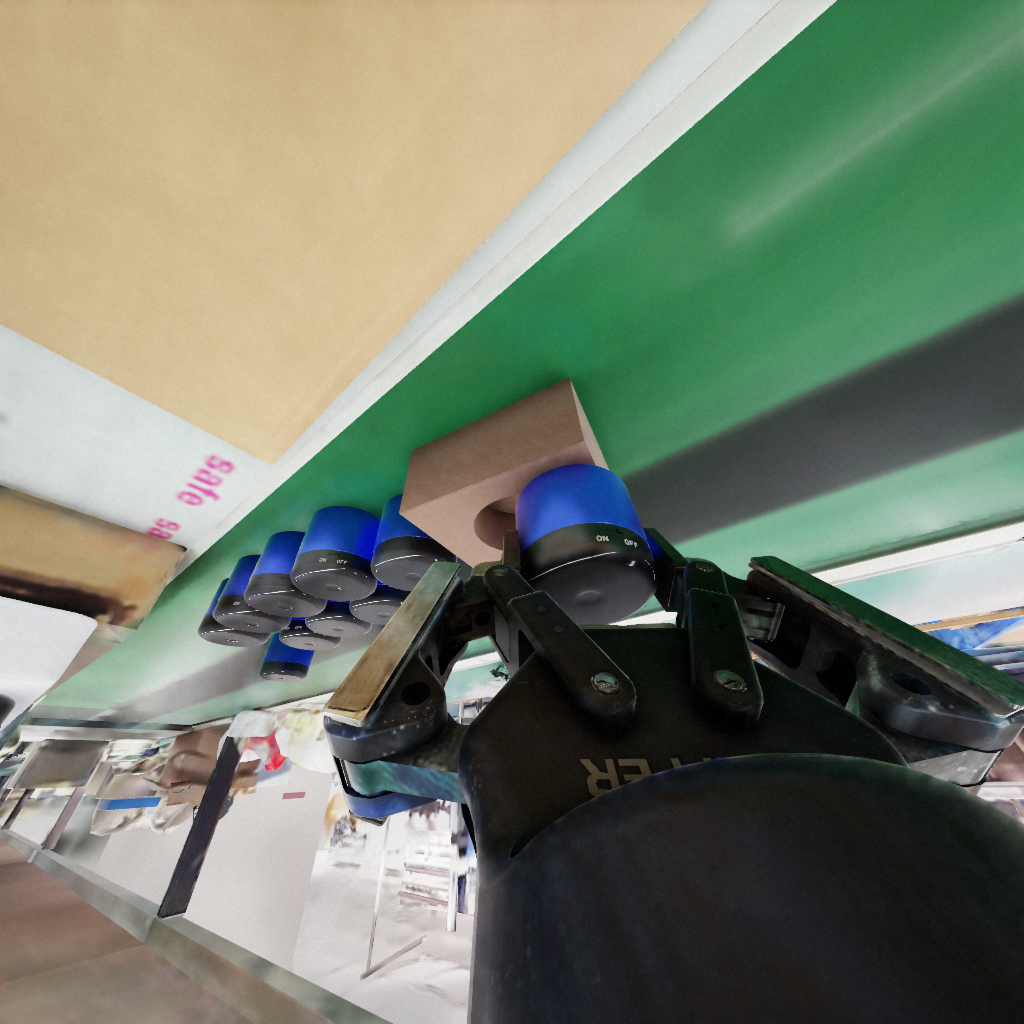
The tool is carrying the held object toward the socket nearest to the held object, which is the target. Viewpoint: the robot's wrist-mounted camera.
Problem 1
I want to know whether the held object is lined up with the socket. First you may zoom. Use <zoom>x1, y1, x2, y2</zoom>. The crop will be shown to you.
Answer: <zoom>410, 320, 760, 670</zoom>
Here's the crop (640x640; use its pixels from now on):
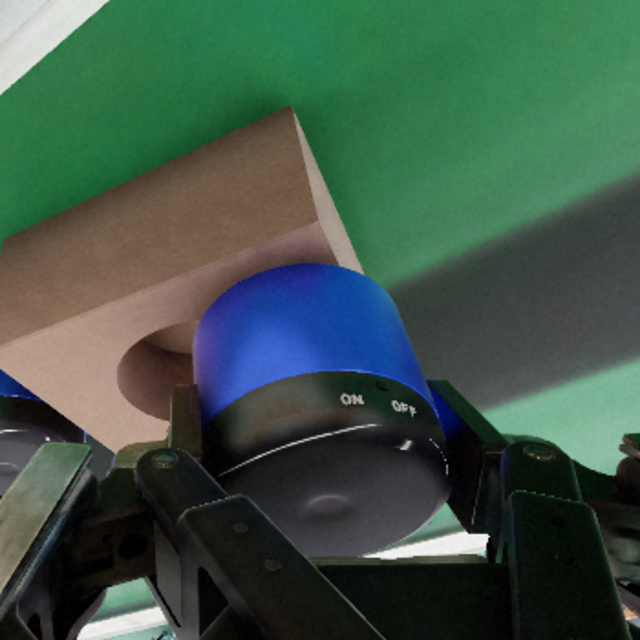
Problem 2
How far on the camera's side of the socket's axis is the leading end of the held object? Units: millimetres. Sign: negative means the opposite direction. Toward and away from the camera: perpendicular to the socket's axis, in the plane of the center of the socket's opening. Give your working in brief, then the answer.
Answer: Leading end at (295, 345), socket at (209, 378)
Gap along the axis ≈ 5.6 mm
Pushed straight in, it lands at (292, 330)
Its miss has a component of 38.3 px toward the camera
Scale that way ≈ 1.91 px/mm
Offset = 38.3 / 1.91 = 20.1 mm
=> 20.1
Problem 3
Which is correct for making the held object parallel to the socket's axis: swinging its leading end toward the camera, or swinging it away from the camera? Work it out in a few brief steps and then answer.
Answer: If it were straight, the held object would be seen about 54° from end-on
It's seen about 44° from end-on
Its tail end leans 54 - 44 = 10° toward the camera, so its leading end points away from the camera
=> toward
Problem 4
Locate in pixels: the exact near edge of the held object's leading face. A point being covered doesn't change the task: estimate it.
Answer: (291, 262)
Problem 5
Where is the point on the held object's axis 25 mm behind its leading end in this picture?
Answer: (308, 411)
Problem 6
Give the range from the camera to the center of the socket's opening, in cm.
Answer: 20.3 cm
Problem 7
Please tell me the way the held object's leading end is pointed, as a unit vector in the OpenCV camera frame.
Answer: [-0.01, -0.69, 0.72]
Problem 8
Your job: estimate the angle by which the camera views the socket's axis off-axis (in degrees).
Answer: 56
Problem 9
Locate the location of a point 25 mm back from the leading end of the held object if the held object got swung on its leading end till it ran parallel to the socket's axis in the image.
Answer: (308, 420)
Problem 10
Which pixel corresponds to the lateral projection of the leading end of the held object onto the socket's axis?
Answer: (210, 392)
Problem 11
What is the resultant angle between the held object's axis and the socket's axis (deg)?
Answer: 9
